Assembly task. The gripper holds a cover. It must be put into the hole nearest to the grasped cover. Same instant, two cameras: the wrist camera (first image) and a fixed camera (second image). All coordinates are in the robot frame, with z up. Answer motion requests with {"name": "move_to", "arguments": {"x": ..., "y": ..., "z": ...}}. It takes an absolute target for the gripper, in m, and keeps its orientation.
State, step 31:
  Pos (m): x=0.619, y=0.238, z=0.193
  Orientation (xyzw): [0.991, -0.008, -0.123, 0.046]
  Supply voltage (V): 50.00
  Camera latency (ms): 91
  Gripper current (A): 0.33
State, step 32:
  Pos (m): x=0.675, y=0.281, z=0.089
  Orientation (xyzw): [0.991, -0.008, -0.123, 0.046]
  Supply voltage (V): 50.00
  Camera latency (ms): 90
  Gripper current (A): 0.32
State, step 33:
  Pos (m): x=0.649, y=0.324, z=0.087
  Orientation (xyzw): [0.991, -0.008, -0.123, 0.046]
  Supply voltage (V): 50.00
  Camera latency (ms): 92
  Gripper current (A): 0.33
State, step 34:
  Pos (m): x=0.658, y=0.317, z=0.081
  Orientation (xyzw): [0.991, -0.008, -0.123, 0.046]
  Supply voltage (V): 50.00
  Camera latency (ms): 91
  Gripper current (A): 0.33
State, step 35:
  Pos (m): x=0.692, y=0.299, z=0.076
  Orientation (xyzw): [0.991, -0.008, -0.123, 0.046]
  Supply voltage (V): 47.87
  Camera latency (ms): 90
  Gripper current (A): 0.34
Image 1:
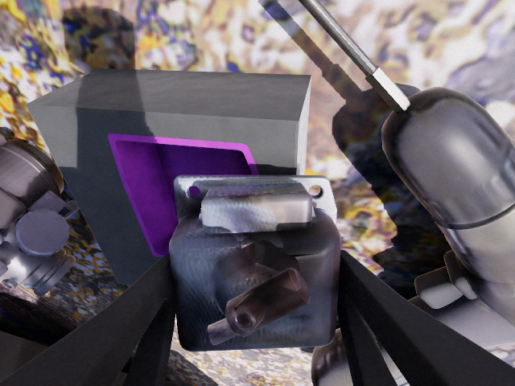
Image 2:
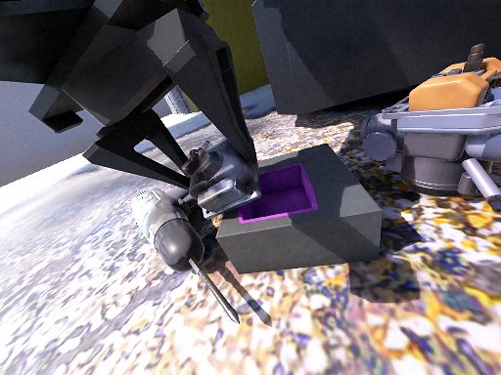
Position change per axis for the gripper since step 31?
x=0.073, y=0.061, z=-0.117

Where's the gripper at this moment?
x=0.692, y=0.299, z=0.076

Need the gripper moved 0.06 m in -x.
{"name": "move_to", "arguments": {"x": 0.632, "y": 0.299, "z": 0.076}}
